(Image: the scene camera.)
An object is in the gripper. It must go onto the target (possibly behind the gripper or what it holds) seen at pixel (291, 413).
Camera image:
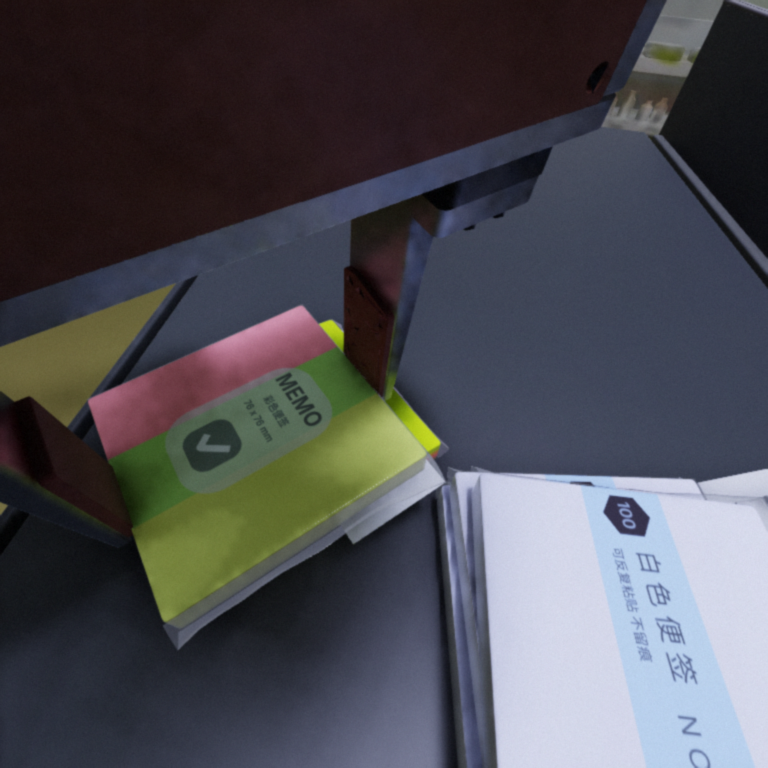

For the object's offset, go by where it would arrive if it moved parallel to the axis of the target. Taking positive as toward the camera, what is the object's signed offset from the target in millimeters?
+14.9 mm
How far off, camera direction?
14.9 mm too close to the camera.
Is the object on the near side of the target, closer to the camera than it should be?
Yes
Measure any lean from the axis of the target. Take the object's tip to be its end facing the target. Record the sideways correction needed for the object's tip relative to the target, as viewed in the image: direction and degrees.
Left, 6°
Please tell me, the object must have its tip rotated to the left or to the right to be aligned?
To the left.
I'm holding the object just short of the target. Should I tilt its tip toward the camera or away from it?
Toward the camera.
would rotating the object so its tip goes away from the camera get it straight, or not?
no
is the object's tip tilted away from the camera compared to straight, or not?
yes
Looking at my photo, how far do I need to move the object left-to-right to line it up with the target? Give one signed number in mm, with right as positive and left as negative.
+11.9 mm
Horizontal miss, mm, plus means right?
-11.9 mm
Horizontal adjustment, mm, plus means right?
11.9 mm
